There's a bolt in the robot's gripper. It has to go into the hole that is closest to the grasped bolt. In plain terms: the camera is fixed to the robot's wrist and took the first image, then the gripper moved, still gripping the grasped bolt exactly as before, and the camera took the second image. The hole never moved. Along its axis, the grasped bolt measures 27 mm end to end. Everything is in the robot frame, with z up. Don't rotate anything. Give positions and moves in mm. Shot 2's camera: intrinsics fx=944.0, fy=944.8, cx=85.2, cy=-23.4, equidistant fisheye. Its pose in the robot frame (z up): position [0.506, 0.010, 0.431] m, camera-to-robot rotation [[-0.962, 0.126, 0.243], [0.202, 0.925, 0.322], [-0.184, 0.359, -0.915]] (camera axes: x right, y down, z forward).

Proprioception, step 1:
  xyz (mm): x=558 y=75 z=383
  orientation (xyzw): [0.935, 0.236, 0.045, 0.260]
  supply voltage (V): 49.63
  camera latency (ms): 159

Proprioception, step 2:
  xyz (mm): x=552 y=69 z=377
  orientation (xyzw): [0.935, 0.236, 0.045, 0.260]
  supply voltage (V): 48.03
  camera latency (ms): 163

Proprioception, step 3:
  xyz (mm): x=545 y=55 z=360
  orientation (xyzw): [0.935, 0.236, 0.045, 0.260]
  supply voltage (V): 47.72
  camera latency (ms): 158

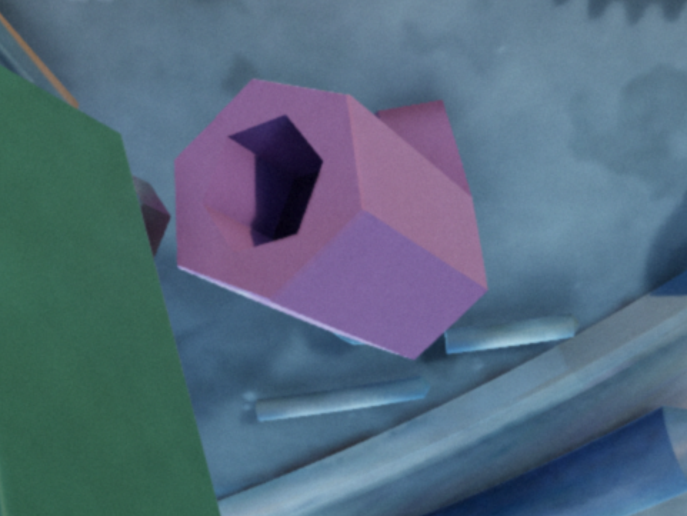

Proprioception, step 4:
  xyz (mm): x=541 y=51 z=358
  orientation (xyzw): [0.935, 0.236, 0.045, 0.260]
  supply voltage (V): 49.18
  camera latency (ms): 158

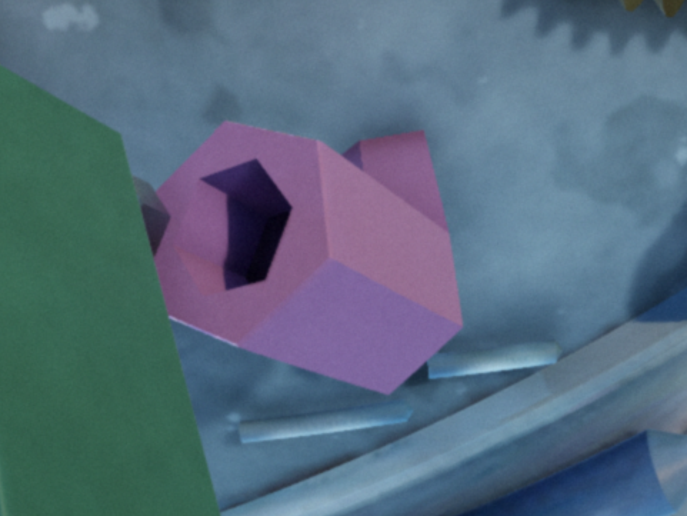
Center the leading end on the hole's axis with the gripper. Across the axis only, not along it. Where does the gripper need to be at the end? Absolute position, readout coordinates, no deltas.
x=534 y=48 z=359

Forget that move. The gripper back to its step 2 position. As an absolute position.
x=552 y=69 z=377

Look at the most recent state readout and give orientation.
[0.935, 0.236, 0.045, 0.260]
